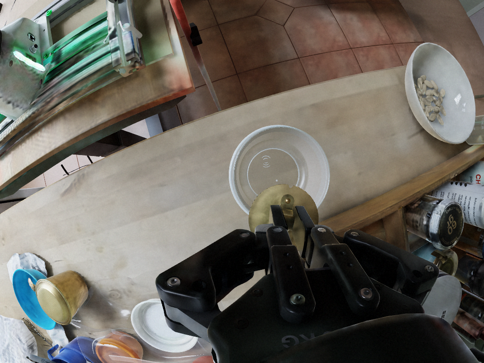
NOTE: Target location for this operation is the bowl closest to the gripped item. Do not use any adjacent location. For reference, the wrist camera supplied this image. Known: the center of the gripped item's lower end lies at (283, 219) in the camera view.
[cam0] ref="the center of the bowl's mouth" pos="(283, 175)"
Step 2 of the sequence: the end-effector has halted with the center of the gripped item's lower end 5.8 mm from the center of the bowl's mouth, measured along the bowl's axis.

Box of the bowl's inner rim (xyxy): [234, 127, 328, 223]
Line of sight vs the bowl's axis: 9°
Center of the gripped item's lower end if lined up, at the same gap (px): (284, 175)
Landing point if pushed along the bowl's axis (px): (282, 217)

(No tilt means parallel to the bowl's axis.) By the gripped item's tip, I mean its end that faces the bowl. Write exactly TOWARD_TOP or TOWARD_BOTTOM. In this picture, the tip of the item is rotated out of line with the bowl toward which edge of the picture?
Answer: TOWARD_BOTTOM

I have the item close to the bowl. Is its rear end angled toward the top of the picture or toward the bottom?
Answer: Top

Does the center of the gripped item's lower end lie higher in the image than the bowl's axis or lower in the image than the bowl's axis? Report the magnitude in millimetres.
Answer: Lower, 36.9 mm

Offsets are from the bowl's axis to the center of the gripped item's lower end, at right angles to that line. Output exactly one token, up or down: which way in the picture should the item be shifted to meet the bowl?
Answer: up

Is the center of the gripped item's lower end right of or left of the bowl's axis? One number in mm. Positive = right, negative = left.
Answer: 0.3

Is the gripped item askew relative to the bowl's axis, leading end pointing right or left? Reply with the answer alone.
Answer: Right
